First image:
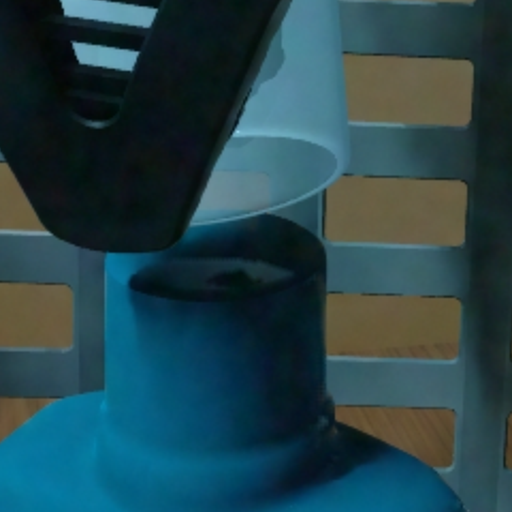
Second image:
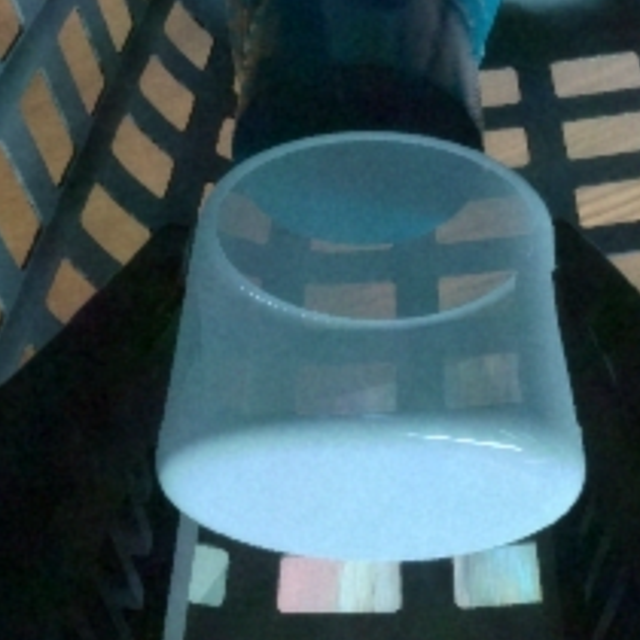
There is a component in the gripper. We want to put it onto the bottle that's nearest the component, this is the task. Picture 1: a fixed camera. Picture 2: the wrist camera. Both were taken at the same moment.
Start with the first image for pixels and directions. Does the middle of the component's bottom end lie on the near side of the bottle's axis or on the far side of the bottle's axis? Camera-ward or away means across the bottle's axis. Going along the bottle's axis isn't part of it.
Near side
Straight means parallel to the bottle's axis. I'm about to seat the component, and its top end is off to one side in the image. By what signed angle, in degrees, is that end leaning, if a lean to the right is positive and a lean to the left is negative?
-6°
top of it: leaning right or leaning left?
left
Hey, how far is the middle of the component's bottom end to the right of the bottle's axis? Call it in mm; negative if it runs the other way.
-0.9
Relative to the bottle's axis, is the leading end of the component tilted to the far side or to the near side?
Near side
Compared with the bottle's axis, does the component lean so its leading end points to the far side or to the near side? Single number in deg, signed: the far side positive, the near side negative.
-2
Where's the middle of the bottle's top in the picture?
(217, 245)
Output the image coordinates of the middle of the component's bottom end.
(209, 176)
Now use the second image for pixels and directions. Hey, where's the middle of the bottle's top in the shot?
(357, 170)
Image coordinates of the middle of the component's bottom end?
(375, 241)
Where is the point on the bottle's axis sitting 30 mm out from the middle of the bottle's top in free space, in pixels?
(346, 423)
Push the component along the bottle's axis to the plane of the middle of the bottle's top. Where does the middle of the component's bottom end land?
(376, 172)
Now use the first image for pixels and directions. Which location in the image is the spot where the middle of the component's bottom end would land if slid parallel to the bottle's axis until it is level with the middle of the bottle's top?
(209, 252)
